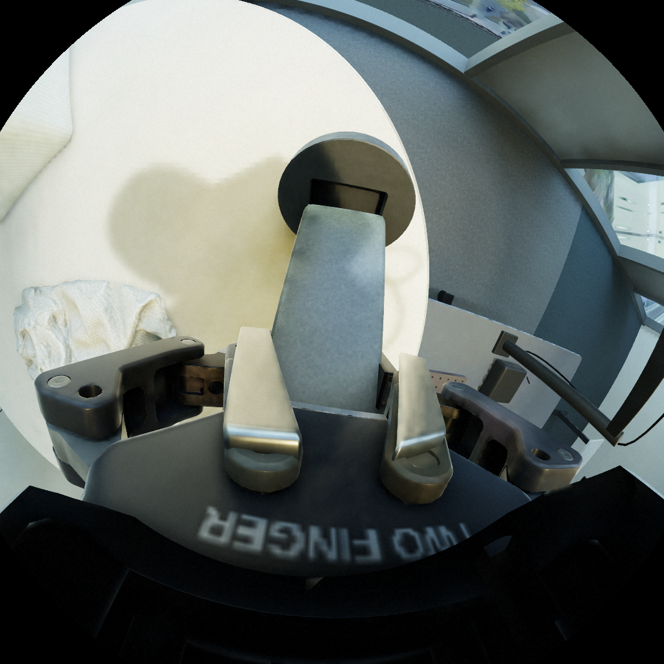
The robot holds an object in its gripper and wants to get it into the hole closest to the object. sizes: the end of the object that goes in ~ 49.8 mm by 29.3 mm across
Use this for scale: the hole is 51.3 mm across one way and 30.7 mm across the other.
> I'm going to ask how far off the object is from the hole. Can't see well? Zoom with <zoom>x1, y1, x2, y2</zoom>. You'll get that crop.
<zoom>200, 160, 560, 520</zoom>
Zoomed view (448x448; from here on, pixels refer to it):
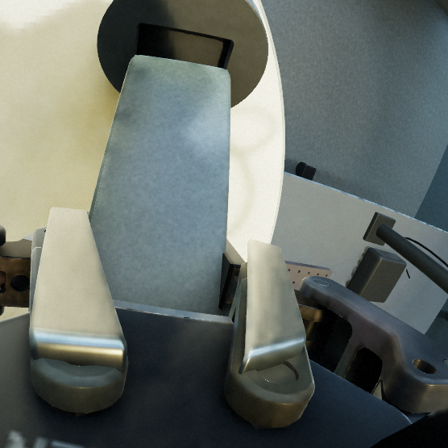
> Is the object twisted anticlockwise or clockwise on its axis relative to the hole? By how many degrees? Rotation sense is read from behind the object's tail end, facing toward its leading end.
1 degree anticlockwise
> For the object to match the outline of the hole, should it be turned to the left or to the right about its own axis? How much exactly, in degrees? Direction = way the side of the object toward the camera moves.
1 degree right
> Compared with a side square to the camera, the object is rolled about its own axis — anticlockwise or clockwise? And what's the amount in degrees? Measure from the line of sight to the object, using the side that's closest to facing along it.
2 degrees clockwise
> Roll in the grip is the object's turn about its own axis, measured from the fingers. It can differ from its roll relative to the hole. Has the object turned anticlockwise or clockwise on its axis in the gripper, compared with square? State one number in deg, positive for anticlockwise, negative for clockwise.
+3
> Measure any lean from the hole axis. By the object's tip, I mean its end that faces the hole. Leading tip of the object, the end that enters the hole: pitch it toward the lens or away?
Away
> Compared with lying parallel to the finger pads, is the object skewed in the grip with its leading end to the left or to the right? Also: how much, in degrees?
0 degrees
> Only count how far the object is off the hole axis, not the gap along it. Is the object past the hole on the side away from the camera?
Yes
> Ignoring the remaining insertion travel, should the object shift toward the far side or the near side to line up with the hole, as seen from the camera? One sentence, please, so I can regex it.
It should shift toward the near side.
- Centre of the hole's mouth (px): (181, 54)
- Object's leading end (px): (178, 80)
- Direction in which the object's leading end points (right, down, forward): [0.12, -0.90, 0.42]
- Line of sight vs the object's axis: 42 degrees
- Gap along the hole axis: 14 mm
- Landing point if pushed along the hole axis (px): (180, 66)
